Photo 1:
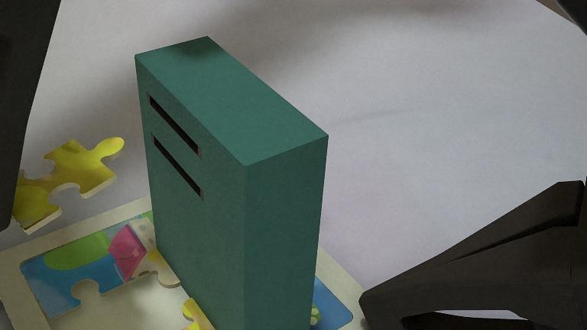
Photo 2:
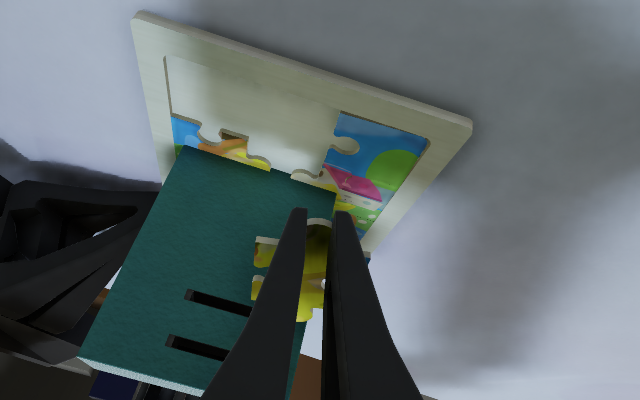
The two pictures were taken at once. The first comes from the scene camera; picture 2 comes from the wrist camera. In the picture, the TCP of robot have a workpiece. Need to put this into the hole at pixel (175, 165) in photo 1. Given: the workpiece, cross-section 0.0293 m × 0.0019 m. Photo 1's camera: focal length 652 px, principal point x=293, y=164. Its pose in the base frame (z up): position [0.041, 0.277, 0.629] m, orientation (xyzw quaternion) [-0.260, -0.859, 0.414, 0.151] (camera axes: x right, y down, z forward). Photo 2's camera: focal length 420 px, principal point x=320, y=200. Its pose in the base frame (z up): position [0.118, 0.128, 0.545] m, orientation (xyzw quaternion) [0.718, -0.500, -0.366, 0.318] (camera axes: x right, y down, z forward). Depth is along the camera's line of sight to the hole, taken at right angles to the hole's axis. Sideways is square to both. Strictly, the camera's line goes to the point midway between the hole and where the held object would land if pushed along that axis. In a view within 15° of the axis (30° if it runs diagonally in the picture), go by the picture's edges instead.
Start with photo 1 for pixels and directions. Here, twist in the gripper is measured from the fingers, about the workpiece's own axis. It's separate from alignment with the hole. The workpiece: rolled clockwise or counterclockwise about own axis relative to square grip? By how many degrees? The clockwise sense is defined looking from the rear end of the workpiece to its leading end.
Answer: 1° clockwise
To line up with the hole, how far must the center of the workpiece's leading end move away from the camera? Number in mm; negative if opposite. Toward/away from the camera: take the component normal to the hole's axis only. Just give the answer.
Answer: -15
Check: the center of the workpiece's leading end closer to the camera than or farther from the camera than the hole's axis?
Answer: Farther
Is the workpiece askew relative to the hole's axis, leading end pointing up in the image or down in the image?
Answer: Up
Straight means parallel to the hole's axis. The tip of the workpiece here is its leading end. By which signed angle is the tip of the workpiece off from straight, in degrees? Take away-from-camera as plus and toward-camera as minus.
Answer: -2°
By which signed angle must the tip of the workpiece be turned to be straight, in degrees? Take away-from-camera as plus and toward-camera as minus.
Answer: +2°
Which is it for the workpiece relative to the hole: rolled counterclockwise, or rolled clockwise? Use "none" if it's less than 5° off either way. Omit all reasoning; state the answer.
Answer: Counterclockwise
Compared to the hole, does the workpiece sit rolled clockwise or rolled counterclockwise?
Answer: Counterclockwise
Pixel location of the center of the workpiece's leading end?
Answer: x=123, y=141
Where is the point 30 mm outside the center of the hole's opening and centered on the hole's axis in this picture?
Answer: x=79, y=199
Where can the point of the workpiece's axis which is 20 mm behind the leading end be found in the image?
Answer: x=67, y=174
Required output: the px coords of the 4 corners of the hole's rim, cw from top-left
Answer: x=153, y=135, x=200, y=188, x=200, y=197, x=154, y=144
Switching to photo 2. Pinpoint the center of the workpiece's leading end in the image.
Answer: x=295, y=318
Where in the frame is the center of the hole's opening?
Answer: x=236, y=308
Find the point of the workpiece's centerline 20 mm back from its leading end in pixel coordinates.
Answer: x=304, y=286
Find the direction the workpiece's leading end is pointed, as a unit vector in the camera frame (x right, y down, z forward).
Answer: [-0.16, 0.66, 0.73]
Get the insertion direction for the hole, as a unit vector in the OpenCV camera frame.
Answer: [-0.23, 0.48, 0.84]
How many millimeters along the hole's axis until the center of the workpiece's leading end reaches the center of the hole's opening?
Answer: 9 mm
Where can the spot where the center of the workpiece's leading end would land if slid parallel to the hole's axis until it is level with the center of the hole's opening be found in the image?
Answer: x=291, y=325
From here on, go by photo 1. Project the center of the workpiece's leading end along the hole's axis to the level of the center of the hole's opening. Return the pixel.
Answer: x=148, y=133
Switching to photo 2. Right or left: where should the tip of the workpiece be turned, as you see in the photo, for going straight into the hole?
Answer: left
